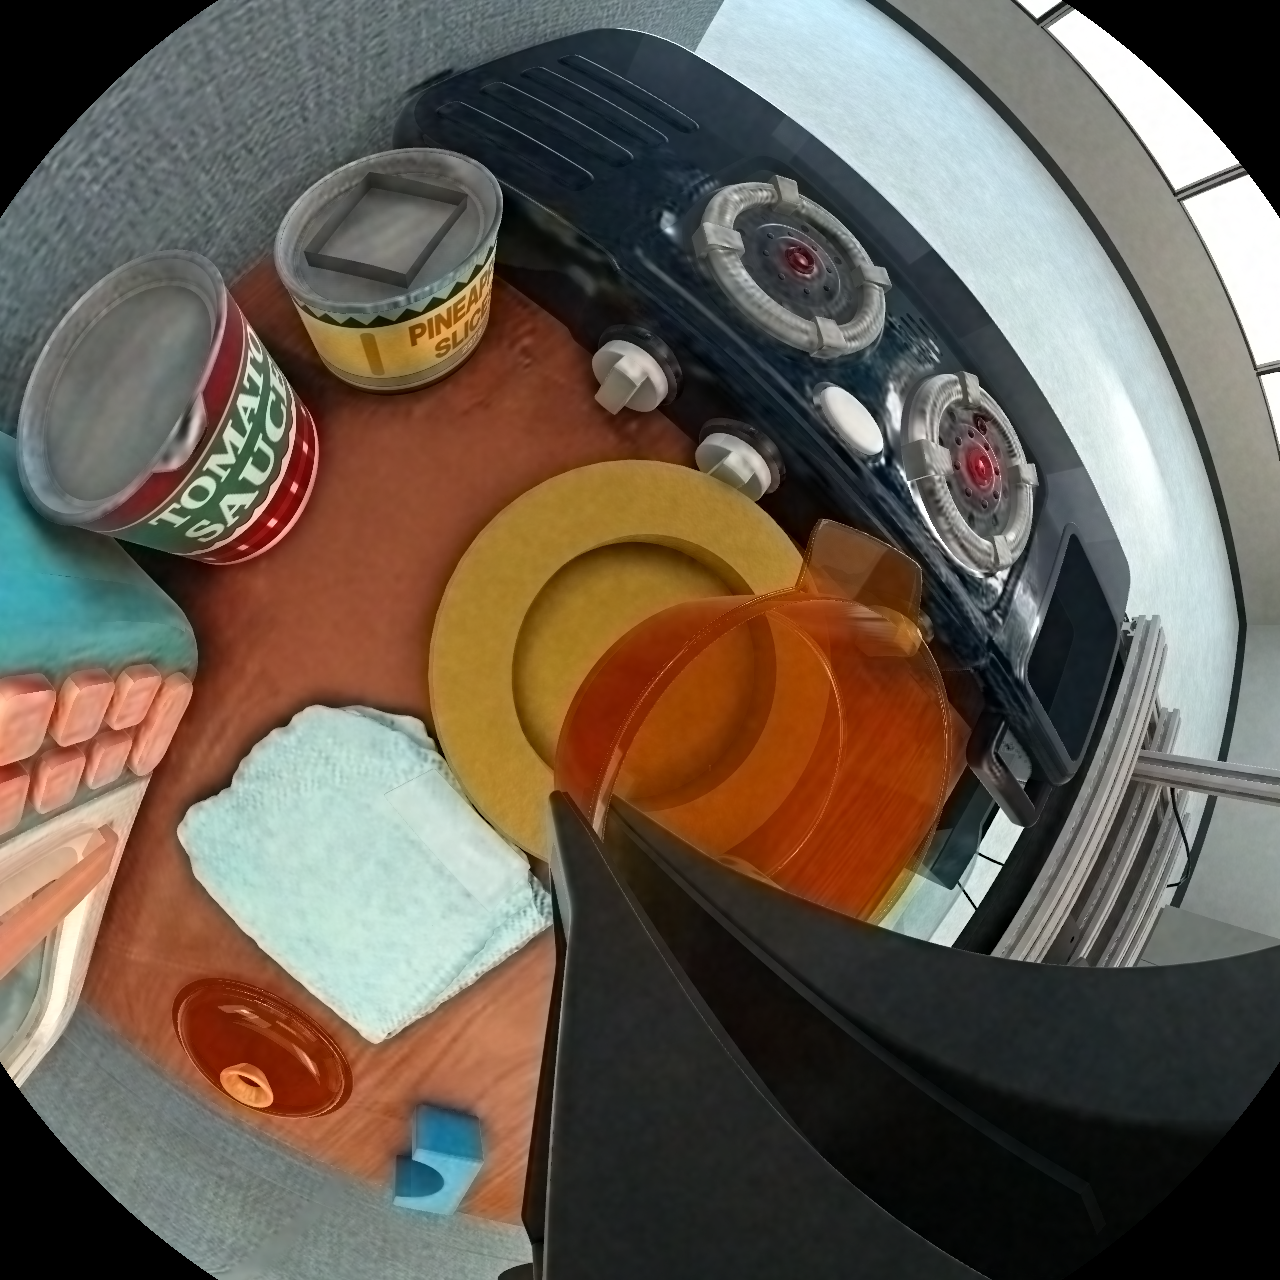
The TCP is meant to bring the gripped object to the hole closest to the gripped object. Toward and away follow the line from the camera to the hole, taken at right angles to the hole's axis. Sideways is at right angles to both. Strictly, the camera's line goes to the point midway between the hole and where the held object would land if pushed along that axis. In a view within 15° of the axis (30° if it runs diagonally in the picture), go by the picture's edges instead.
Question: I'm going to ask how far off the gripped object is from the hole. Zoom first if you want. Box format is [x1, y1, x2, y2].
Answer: [440, 410, 1100, 1070]
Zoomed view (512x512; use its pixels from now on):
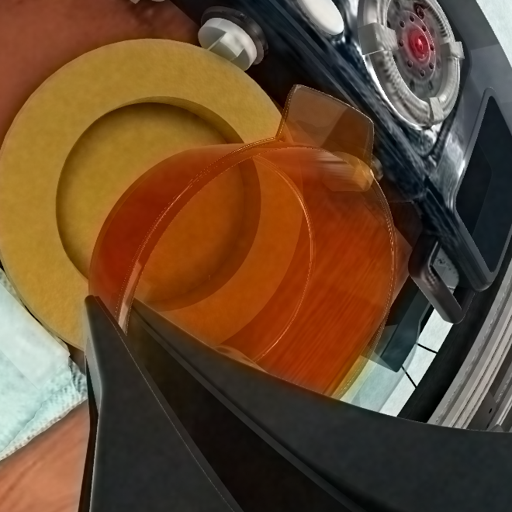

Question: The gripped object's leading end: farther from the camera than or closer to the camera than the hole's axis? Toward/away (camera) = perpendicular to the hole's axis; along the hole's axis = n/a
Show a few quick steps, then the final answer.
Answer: Leading end at (216, 275), hole at (167, 206)
Gap along the axis ≈ 38.6 mm
Pushed straight in, it lands at (174, 253)
Its miss has a component of 24.4 px farther from the camera
Scale that way ≈ 2.32 px/mm
Offset = 24.4 / 2.32 = 10.5 mm
Answer: Farther

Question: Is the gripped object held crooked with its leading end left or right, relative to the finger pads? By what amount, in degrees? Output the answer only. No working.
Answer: 0°

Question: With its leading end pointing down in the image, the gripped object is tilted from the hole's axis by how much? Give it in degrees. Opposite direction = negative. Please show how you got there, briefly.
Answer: Leading end at (216, 275)
30 mm back along its center line: (271, 307)
If it were straight, that would be at (267, 301)
The difference has a component of 4.7 px down in the image
At about 3.86 px/mm, that's 4.7 / 3.86 = 1.2 mm
Its rear end leans asin(1.2 / 30) = 2° that way, so its leading end points up in the image
Answer: -2

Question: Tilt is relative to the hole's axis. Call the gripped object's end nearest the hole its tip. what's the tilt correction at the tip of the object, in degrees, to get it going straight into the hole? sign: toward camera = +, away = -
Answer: -4°

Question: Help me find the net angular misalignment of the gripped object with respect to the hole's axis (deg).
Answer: 5°
